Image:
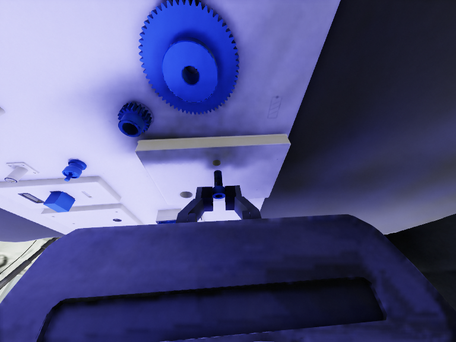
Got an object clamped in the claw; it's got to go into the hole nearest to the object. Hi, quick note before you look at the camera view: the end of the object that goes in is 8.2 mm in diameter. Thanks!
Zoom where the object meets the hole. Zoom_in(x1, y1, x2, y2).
zoom_in(170, 120, 270, 220)
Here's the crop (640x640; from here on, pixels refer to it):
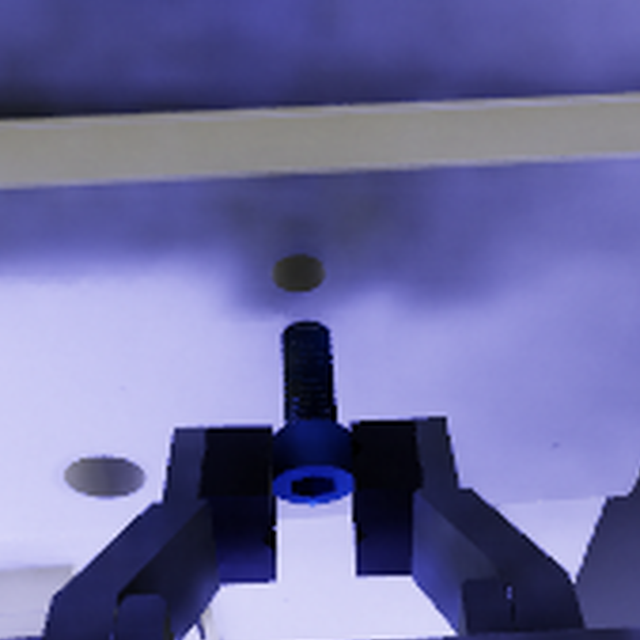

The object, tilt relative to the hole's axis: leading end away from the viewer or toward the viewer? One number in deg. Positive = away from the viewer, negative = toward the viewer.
-4

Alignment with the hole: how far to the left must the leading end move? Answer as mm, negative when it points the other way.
1

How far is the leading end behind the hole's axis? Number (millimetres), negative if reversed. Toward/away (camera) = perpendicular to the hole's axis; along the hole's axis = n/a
4
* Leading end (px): (306, 333)
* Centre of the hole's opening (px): (298, 274)
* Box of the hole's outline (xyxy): [271, 255, 325, 292]
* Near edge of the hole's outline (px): (297, 255)
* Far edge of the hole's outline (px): (299, 292)
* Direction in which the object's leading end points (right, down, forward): [-0.07, -0.81, 0.58]
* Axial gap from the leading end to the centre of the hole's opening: 9 mm
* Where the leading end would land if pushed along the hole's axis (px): (303, 291)
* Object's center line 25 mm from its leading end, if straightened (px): (313, 462)
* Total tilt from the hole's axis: 4 degrees
